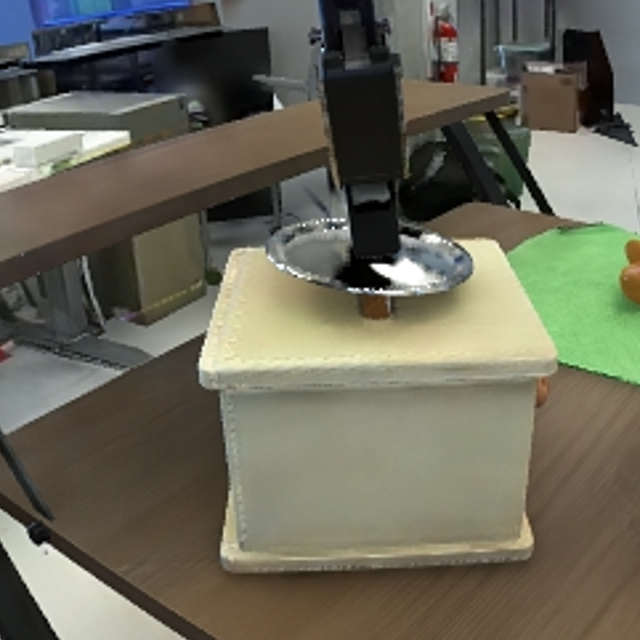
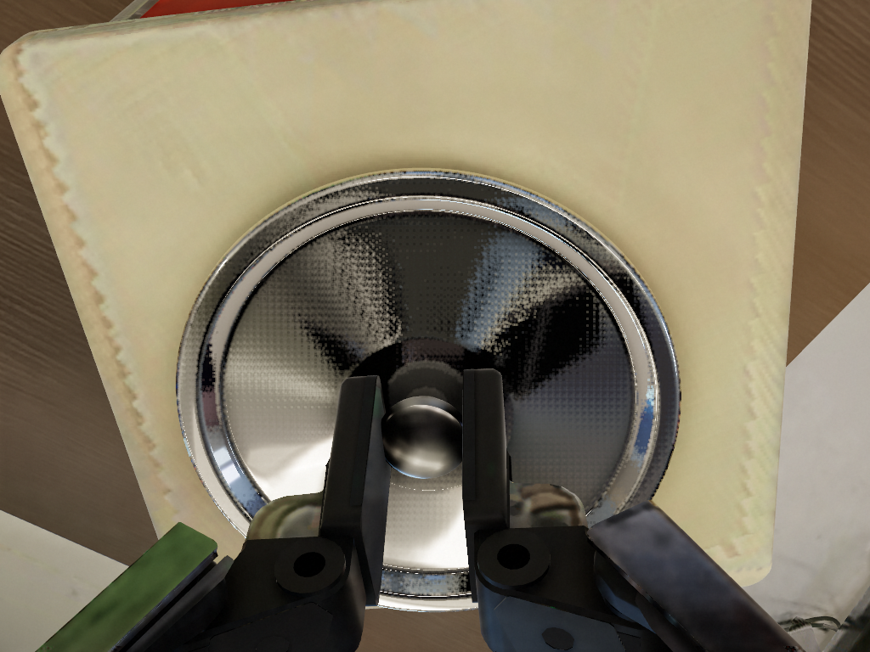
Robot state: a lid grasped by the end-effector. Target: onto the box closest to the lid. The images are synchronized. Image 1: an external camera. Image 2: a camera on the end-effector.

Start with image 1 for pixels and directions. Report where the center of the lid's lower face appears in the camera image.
[369, 257]
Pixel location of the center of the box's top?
[371, 292]
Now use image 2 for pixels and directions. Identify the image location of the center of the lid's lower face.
[426, 406]
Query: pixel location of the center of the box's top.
[434, 357]
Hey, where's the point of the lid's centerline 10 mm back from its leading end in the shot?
[424, 432]
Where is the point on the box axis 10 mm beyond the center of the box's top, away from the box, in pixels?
[432, 384]
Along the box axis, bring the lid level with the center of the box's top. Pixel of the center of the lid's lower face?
[430, 358]
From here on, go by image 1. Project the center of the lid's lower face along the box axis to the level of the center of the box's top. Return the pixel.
[370, 291]
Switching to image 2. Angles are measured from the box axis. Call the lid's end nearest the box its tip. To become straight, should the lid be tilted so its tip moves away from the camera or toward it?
It should be tilted so its tip moves toward the camera.
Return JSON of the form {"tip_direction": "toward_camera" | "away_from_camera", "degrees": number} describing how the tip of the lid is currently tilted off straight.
{"tip_direction": "away_from_camera", "degrees": 6.4}
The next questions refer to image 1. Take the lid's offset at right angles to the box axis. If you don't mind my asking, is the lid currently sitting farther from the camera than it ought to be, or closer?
farther
